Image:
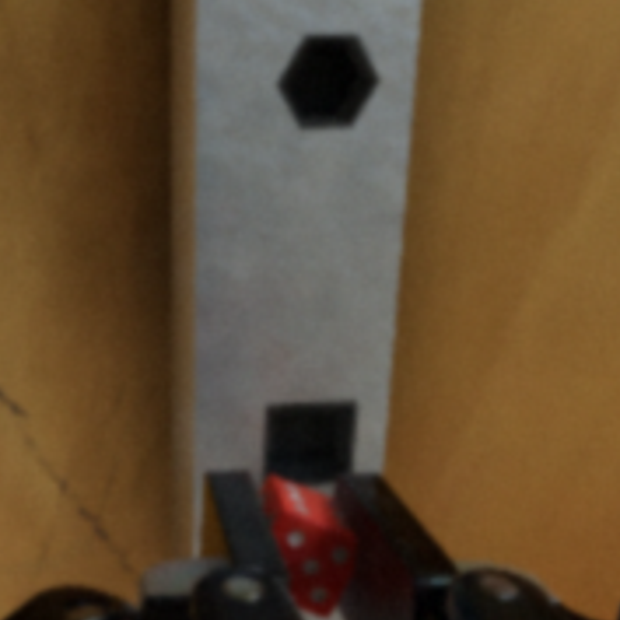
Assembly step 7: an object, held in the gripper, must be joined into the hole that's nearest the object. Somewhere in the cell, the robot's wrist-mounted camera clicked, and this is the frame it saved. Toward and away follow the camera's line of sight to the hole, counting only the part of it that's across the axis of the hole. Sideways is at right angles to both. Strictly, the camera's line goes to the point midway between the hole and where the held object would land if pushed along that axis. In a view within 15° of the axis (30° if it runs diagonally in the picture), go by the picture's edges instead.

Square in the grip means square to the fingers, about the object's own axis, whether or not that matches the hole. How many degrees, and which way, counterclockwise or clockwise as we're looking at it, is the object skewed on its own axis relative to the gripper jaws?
22.5 degrees clockwise
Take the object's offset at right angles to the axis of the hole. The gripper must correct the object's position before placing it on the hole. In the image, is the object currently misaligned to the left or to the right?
To the left
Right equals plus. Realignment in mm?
9 mm
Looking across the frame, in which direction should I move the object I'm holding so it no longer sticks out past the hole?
To the right.
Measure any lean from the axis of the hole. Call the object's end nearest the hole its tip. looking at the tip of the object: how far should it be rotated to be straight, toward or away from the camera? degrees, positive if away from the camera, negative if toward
-5.2°
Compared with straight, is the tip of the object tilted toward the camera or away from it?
The tip is tilted 5.2° away from the camera.
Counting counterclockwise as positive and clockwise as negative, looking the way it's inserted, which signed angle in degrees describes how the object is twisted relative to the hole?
-24.5°
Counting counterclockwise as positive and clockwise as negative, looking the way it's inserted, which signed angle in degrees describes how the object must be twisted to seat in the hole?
24.5°
